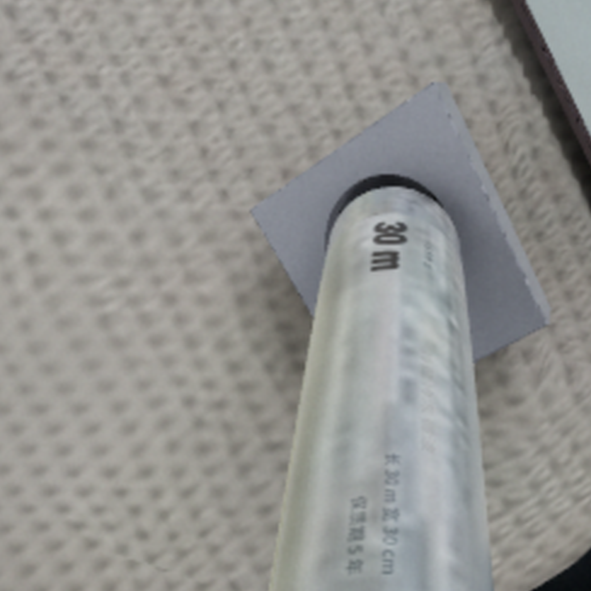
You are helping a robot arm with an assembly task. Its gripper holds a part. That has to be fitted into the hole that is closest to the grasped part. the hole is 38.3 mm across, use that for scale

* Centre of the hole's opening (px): (388, 248)
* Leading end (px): (394, 252)
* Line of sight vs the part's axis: 26.0 degrees
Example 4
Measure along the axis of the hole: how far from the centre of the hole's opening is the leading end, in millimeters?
Hard to tell from this far: about 0 to 23 mm. A closer look would help.
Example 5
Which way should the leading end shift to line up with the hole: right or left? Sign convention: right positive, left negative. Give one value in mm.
-2.9
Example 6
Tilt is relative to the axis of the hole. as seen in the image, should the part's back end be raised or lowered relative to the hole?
it should be raised.
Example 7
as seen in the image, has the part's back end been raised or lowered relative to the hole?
it's been lowered.
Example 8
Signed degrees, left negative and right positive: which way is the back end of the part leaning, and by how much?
+10.2°
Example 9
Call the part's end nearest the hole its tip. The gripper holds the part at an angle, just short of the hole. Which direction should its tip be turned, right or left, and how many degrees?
Right, 10.2 degrees
